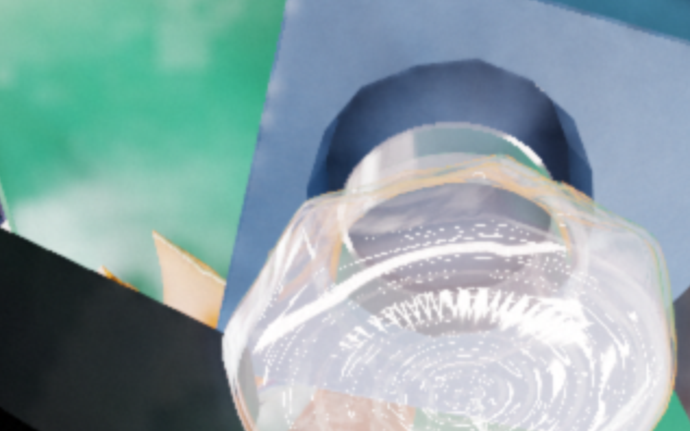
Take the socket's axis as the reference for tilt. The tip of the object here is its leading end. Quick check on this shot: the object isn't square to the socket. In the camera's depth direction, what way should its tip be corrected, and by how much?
Away from the camera, 18°
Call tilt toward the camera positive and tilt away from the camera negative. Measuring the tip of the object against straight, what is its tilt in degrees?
+18°
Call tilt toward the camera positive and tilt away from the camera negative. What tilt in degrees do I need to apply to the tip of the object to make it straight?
-18°
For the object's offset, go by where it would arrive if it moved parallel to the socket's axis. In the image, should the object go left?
No
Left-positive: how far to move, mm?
-0.9 mm
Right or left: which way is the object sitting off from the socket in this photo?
left
